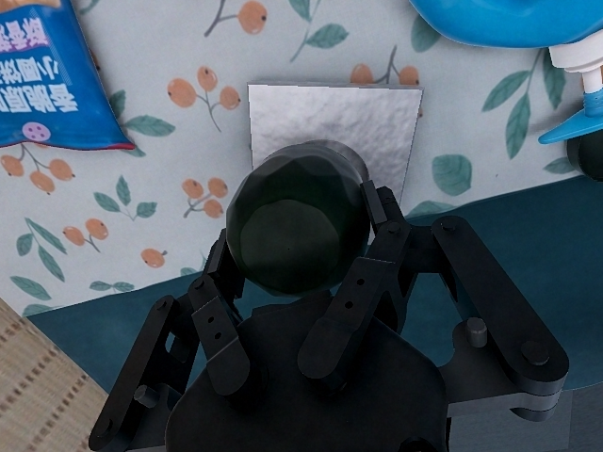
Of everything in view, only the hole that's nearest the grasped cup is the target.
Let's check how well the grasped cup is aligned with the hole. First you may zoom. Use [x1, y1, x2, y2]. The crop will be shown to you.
[170, 70, 460, 360]
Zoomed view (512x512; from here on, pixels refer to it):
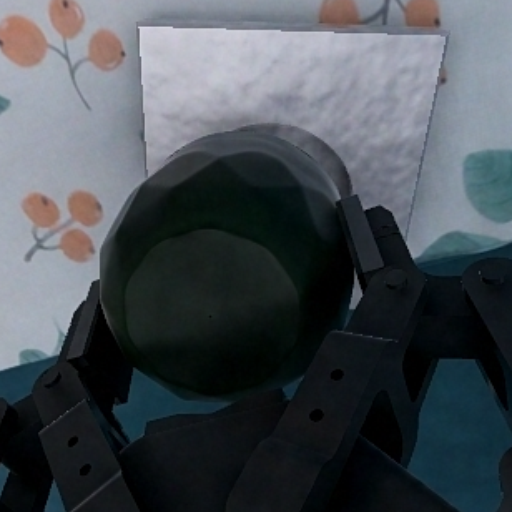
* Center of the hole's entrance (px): [267, 208]
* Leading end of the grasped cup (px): [240, 240]
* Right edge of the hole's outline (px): [353, 210]
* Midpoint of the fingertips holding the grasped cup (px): [229, 258]
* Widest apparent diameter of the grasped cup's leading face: 213 px
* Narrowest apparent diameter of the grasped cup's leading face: 203 px
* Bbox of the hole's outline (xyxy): [183, 123, 353, 281]
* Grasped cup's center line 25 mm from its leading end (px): [231, 261]
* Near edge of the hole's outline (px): [270, 122]
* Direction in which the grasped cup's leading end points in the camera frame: [0.12, -0.34, 0.93]
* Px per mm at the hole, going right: 2.1
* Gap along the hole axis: 58.0 mm

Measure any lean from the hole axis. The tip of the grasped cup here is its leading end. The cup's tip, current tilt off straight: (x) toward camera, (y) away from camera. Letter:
y

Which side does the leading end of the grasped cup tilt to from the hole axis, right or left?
Right

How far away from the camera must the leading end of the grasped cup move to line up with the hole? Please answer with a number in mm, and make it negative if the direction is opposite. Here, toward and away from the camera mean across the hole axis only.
+11.2
